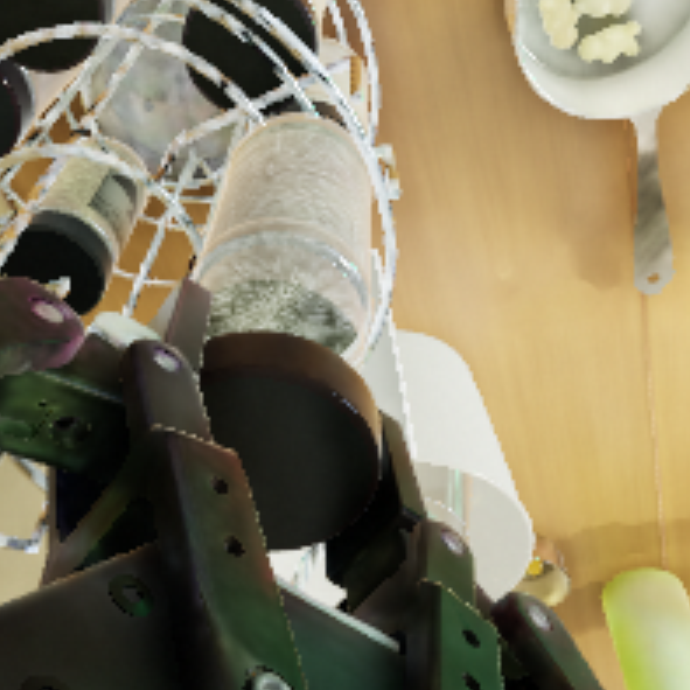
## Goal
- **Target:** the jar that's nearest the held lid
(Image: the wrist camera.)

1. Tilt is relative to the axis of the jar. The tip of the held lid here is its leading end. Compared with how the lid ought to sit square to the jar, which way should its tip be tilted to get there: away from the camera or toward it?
Toward it
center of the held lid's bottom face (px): [265, 426]
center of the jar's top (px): [277, 319]
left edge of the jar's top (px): [183, 305]
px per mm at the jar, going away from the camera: 3.5
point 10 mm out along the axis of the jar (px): [273, 345]
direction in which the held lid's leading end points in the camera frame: [0.09, -0.57, 0.82]
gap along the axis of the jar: 36.2 mm
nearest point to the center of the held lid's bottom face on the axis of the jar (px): [260, 425]
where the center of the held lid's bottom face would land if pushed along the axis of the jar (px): [281, 321]
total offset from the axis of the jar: 1.0 mm
